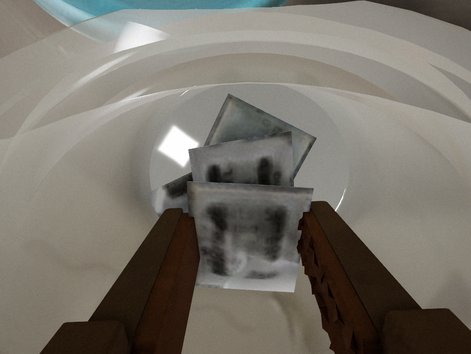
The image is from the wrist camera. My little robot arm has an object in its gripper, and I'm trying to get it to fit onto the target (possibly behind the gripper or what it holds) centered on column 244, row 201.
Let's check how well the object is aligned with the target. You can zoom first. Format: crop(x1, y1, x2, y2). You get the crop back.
crop(140, 110, 330, 300)
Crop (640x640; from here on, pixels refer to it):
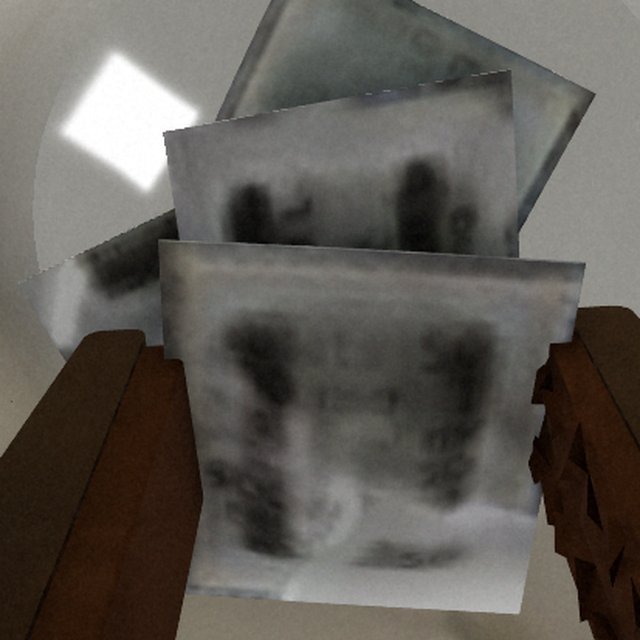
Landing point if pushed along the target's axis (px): (357, 384)
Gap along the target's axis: 6.7 mm
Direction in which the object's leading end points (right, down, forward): [0.01, -0.44, 0.90]
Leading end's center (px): (358, 429)

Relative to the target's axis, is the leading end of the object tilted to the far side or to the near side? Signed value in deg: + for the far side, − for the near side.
-8

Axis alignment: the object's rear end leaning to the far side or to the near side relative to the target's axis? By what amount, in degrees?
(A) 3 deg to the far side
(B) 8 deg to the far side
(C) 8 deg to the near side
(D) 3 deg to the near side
B
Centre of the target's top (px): (351, 308)

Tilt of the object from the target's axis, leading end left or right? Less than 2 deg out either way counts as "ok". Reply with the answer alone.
ok

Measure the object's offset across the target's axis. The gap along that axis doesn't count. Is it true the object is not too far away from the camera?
No

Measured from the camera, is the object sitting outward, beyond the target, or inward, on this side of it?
Outward
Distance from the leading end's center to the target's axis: 6.5 mm
